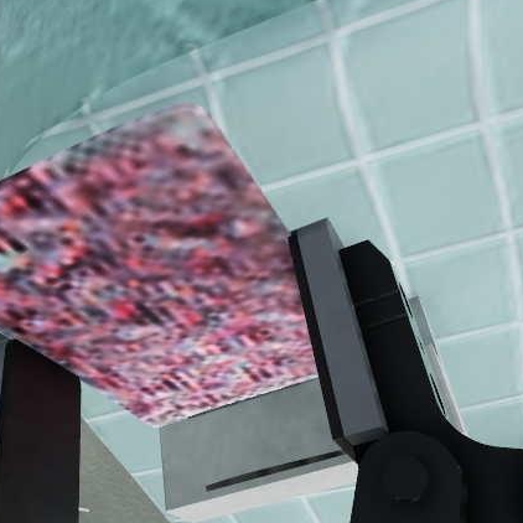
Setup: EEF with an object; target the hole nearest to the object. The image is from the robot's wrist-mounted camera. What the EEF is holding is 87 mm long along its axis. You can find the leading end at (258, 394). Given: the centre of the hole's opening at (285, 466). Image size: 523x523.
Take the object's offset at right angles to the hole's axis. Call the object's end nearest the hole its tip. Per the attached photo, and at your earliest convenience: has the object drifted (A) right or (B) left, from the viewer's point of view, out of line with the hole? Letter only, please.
A
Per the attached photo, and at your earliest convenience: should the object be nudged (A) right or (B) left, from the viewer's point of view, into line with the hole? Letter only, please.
B
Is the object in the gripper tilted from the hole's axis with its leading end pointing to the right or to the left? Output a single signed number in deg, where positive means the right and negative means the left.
0
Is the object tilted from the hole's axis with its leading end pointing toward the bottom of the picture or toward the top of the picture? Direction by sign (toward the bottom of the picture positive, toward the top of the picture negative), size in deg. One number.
1
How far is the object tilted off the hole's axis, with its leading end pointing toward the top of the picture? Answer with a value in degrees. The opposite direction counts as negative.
-1
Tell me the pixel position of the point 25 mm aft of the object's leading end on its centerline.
(212, 352)
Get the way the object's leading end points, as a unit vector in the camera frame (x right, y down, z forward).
[0.45, 0.49, 0.74]
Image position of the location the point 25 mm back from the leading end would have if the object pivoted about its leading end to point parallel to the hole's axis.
(212, 354)
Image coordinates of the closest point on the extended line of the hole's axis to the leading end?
(194, 402)
